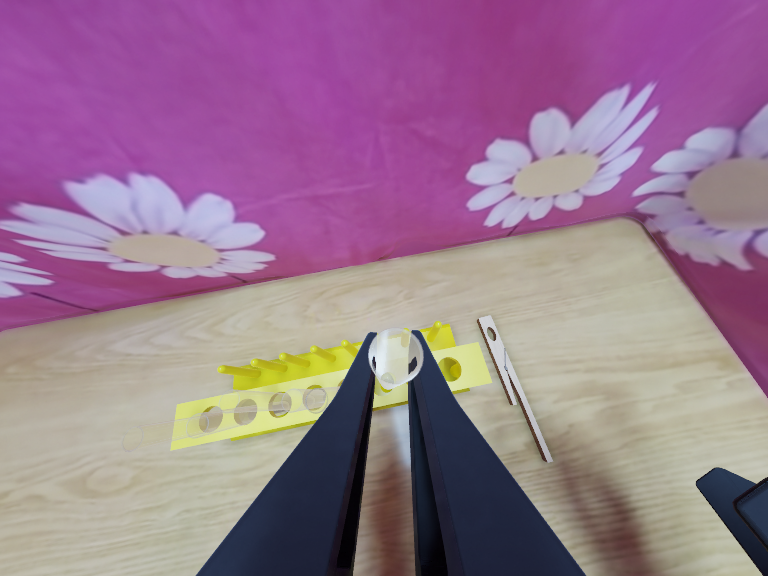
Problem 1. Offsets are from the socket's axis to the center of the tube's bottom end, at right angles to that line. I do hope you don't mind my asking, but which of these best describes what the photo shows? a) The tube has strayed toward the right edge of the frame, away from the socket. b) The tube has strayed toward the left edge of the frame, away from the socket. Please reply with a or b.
a
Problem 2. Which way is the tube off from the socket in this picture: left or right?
right
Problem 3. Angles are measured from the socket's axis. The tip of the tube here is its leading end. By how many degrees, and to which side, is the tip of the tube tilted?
3° to the left
